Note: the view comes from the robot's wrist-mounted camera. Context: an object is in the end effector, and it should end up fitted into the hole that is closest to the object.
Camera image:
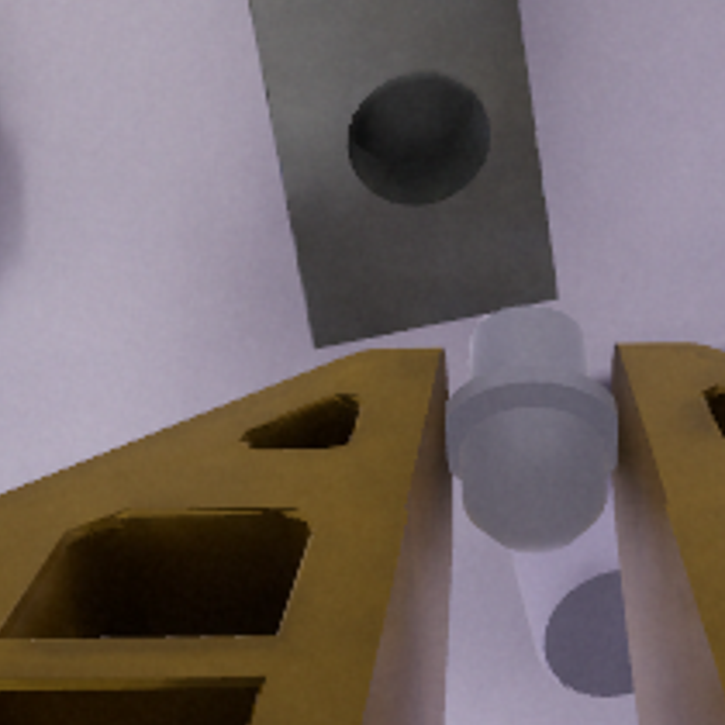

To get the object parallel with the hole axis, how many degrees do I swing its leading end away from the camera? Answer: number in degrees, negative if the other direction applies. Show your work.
Leading end at [528, 346]
10 mm back along its center line: [533, 485]
If it were straight, that would be at [562, 443]
The difference has a component of 36.1 px away from the camera
At about 14.82 px/mm, that's 36.1 / 14.82 = 2.4 mm
Its back end leans asin(2.4 / 10) = 14° that way, so its leading end points toward the camera
Answer: 14
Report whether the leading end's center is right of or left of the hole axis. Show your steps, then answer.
Leading end at [528, 346], hole at [419, 139]
Gap along the axis ≈ 30.7 mm
Pushed straight in, it lands at [455, 137]
Its miss has a component of 35.4 px right
Scale that way ≈ 12.3 px/mm
Offset = 35.4 / 12.3 = 2.9 mm
Answer: right
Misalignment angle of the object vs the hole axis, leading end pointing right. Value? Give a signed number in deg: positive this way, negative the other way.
13
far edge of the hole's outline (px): [439, 201]
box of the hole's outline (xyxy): [347, 72, 490, 205]
